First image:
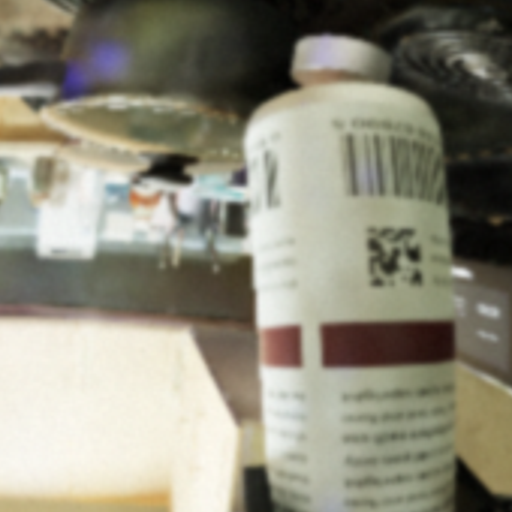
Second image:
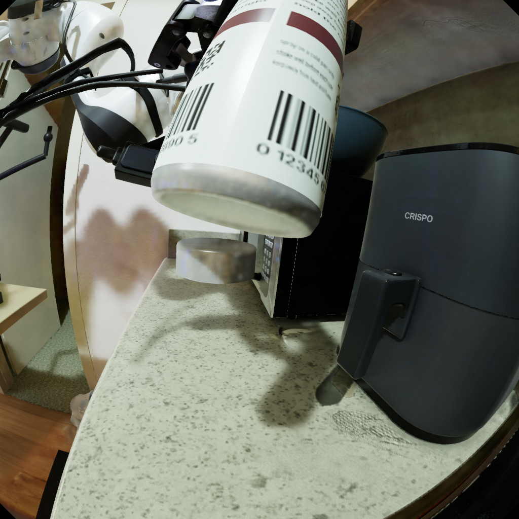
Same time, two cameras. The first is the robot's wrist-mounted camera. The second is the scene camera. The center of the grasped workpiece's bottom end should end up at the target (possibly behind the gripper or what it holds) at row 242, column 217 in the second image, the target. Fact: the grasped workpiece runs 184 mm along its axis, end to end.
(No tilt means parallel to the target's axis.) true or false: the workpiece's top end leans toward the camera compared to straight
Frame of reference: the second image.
false
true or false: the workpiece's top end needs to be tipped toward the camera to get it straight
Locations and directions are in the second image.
true
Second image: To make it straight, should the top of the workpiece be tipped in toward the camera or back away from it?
It should be tipped 12 degrees in toward the camera.
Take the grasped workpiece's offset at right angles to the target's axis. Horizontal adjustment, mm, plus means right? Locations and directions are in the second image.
-3.6 mm
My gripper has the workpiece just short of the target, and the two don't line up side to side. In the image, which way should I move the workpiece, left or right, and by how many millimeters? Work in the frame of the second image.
Left, 3.6 mm
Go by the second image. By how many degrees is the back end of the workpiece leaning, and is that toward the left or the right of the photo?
9°, toward the right.
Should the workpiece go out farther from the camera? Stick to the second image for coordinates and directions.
Yes
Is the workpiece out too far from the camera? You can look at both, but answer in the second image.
No
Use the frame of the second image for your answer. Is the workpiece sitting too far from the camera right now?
No
